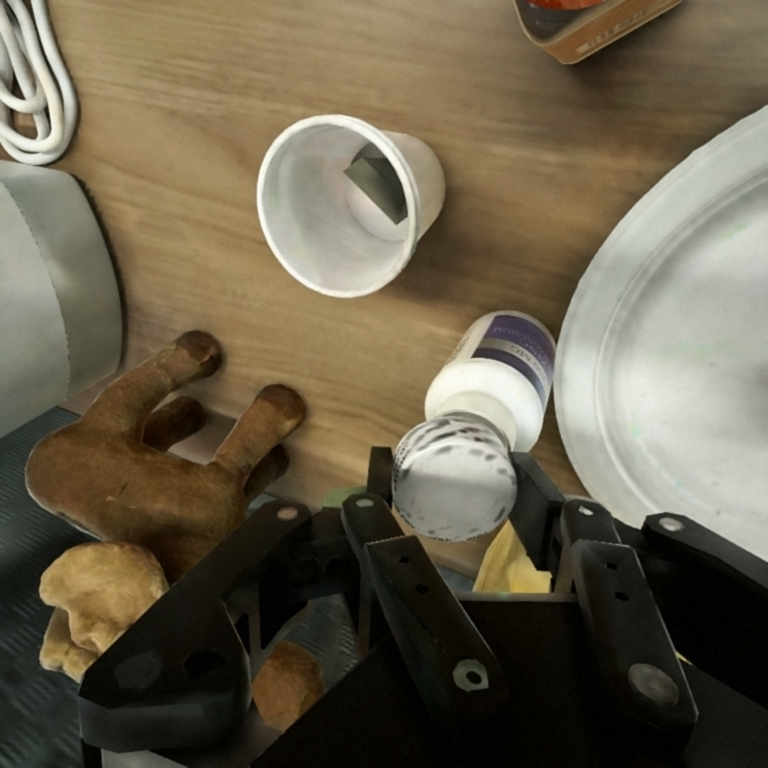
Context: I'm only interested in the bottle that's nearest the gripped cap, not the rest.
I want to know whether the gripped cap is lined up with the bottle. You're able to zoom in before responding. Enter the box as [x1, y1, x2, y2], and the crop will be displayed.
[360, 370, 550, 560]
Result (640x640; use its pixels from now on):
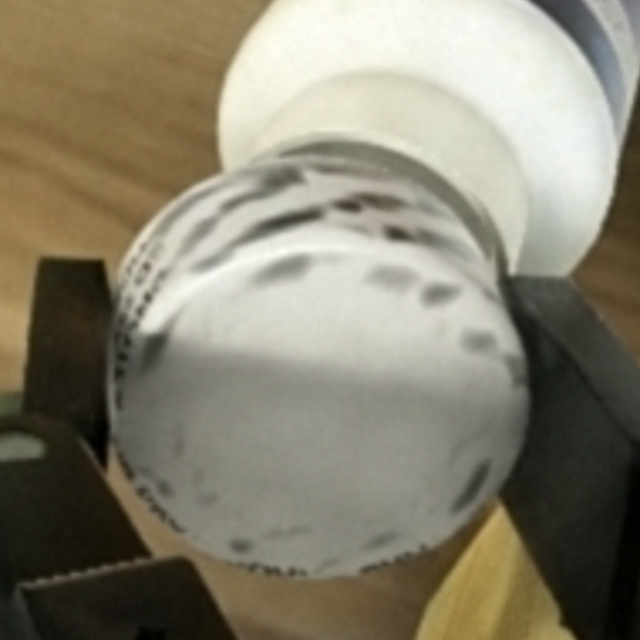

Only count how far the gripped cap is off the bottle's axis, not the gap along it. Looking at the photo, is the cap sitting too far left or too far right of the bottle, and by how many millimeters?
Too far left, 3 mm

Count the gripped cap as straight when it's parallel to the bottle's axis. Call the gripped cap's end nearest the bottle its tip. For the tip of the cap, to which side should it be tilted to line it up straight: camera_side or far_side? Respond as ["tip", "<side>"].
["tip", "camera_side"]

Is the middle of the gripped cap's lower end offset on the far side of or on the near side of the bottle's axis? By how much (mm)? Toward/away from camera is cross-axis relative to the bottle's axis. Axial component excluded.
far side, 2 mm

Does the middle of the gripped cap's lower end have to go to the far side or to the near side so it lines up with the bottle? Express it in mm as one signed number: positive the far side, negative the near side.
-2

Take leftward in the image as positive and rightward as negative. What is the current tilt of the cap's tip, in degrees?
20°

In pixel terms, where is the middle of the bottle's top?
(361, 257)

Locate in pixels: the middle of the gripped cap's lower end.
(298, 316)

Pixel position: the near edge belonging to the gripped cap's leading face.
(358, 152)

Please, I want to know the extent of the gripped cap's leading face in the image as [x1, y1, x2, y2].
[108, 149, 488, 469]

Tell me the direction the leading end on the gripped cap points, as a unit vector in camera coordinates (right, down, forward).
[0.00, -0.40, 0.92]

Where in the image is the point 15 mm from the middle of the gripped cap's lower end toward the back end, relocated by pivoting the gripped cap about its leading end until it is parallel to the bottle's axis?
(254, 409)

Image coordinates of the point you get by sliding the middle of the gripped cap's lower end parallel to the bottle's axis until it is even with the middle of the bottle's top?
(328, 254)
